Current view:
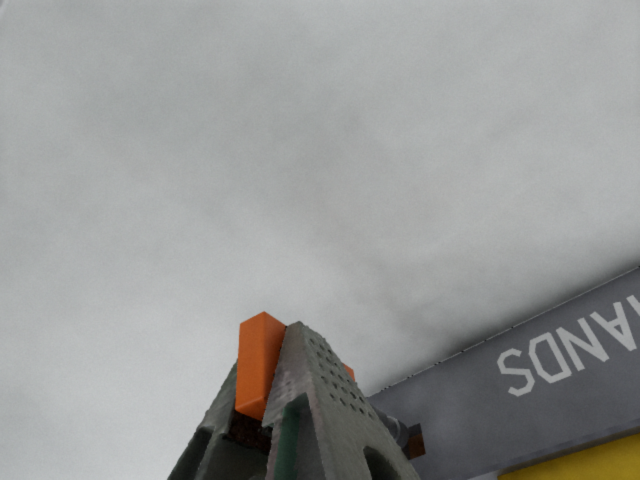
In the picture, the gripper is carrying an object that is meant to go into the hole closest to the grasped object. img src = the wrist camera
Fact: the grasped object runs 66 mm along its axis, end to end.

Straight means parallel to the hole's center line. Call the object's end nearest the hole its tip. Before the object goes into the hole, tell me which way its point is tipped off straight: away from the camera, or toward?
Away

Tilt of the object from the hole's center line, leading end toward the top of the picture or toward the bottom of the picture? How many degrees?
up, 1°
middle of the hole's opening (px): (410, 442)
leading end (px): (397, 435)
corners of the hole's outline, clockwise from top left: (396, 432), (420, 422), (425, 453), (400, 463)
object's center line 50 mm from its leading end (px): (297, 381)
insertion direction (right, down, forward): [0.70, 0.56, 0.44]
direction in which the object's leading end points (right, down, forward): [0.57, 0.54, 0.62]
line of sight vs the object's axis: 29°

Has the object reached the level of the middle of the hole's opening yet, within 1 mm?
no
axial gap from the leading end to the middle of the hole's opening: 7 mm
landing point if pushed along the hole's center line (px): (411, 443)
